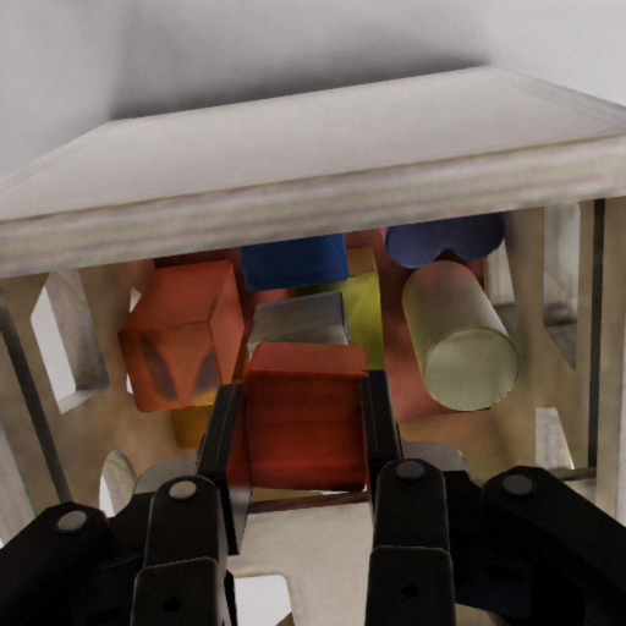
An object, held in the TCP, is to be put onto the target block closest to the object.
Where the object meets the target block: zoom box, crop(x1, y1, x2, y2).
crop(200, 270, 440, 510)
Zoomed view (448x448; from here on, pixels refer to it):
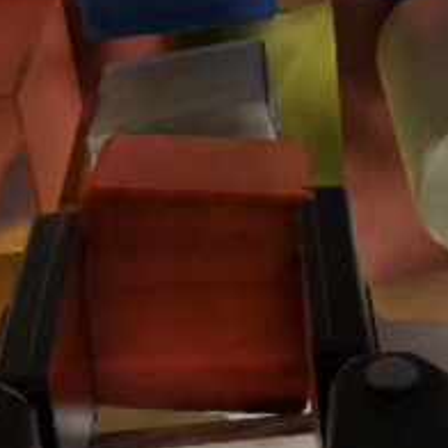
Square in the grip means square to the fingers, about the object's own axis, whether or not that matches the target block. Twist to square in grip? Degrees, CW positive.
-6.5°
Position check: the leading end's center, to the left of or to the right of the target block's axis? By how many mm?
2.9 mm right
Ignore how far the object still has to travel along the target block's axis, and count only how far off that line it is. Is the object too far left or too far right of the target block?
right
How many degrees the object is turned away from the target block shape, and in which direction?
13.2° clockwise
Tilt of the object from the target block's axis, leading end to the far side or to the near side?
Far side
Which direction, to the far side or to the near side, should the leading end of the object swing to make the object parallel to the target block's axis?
Near side
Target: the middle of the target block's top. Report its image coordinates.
(187, 169)
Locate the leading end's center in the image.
(203, 232)
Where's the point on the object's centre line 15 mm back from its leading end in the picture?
(200, 267)
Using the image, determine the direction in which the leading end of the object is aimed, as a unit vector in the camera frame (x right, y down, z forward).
[0.03, -0.20, 0.98]
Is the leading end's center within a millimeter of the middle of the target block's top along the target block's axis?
No
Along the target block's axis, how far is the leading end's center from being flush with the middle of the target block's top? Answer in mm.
19.7 mm
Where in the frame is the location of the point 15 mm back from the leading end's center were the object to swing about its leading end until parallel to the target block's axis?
(201, 288)
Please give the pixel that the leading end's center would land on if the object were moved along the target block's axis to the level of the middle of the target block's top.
(205, 169)
